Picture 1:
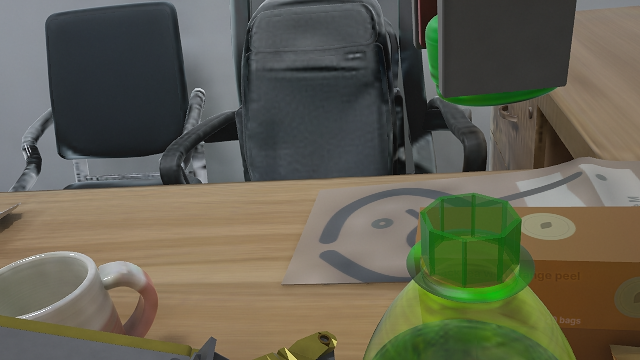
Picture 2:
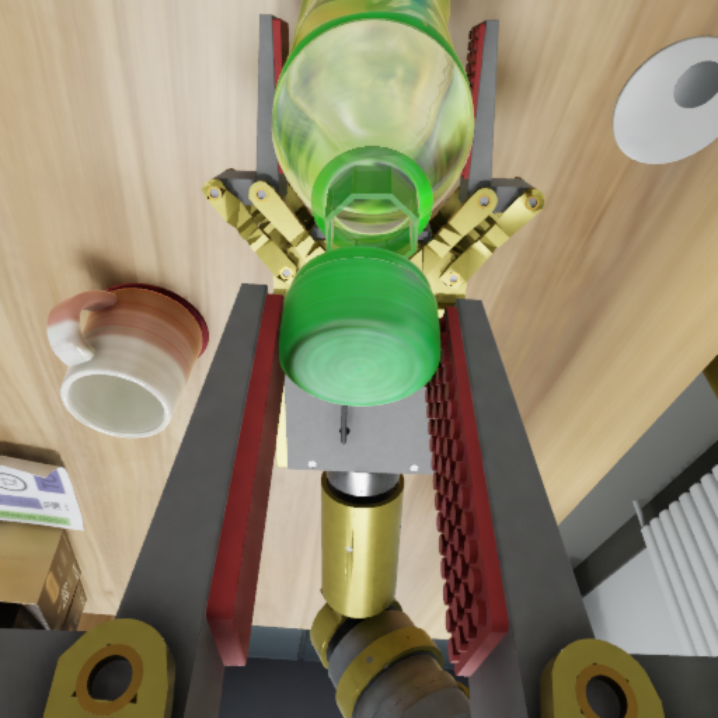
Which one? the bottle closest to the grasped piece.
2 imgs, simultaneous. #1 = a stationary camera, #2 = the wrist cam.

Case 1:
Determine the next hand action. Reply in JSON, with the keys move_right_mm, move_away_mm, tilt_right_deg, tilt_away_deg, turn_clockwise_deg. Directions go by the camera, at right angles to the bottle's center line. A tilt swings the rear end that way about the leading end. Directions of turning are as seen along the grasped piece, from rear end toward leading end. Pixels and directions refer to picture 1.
{"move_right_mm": -6.2, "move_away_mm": -4.2, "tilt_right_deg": 6, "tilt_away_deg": 2, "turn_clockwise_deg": 0}
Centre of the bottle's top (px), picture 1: (469, 215)
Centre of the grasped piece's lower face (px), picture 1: (499, 83)
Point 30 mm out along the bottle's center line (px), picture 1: (470, 100)
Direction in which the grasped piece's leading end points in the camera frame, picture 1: [0.22, 0.88, 0.43]
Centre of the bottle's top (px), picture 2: (371, 235)
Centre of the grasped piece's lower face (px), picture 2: (360, 298)
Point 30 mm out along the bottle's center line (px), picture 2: (370, 317)
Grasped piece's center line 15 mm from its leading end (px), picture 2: (358, 359)
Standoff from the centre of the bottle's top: 32.5 mm
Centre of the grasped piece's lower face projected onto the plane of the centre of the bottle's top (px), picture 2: (363, 209)
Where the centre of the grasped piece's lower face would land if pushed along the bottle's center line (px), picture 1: (495, 208)
